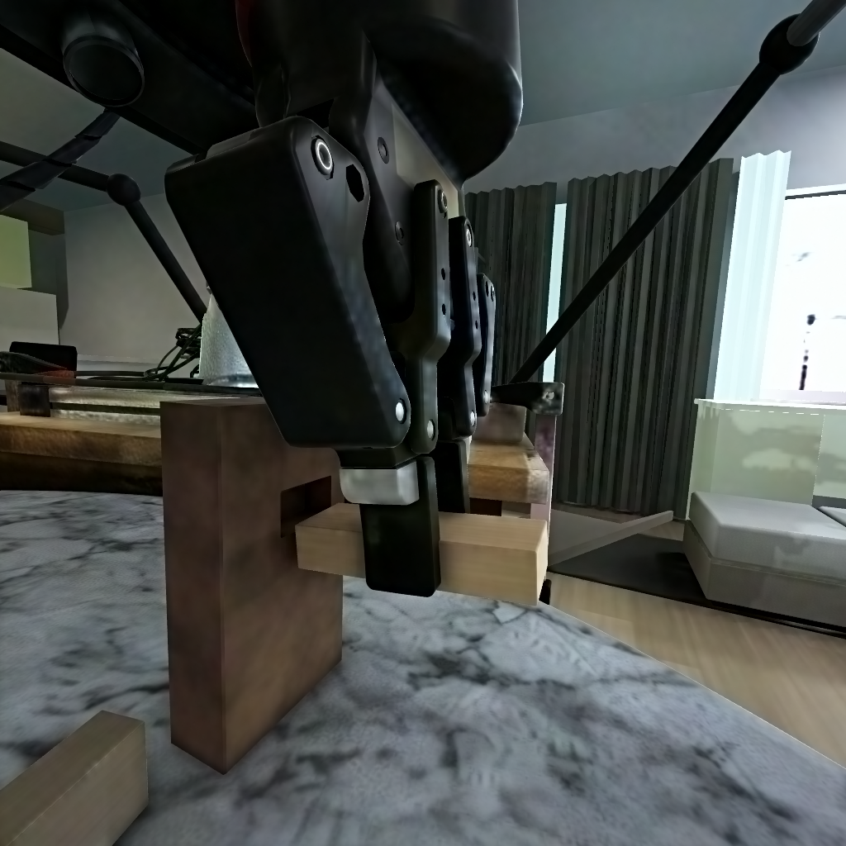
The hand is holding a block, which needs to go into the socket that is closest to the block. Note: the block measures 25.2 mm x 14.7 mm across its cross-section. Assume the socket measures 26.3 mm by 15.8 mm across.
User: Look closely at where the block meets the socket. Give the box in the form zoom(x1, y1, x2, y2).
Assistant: zoom(190, 270, 660, 740)
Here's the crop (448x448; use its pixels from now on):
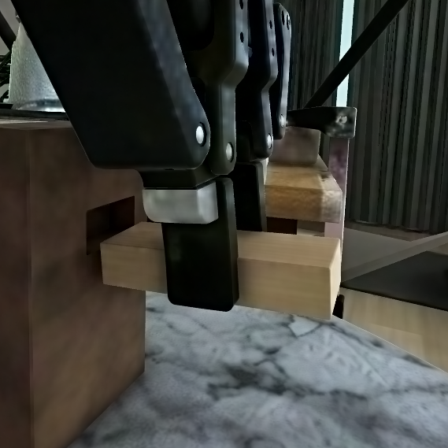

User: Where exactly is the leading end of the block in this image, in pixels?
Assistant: [123, 250]

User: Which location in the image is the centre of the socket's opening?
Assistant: [112, 223]

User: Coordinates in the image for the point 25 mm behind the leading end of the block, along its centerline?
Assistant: [184, 257]

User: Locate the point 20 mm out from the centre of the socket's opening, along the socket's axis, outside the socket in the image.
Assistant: [157, 232]

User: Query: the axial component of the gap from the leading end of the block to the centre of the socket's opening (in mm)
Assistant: 5.5

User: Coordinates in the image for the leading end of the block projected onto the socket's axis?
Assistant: [124, 225]

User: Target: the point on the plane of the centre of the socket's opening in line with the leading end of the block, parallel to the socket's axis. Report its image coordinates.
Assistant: [111, 247]

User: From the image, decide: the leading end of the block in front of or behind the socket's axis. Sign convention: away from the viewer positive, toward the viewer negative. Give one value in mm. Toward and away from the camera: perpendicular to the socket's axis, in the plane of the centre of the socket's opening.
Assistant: 3.5

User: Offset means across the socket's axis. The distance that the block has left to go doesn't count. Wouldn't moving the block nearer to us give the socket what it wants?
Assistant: Yes

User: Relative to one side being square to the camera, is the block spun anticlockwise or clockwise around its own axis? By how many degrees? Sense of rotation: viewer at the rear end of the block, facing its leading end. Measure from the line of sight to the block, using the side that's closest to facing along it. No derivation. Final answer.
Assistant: 24 degrees anticlockwise

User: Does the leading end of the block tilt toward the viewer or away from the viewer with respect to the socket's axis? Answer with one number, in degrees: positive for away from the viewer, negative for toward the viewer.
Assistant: -1

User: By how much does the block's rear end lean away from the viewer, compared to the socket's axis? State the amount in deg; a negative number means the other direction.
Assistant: 1

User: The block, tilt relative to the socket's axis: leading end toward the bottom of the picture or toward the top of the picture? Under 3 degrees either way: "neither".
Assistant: down

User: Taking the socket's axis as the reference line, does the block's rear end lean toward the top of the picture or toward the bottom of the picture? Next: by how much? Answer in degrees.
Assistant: 5 degrees up

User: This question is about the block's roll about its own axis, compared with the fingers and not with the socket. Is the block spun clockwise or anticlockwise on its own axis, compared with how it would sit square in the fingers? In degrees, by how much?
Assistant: 1 degree anticlockwise

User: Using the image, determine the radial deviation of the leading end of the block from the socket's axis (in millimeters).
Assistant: 9.2
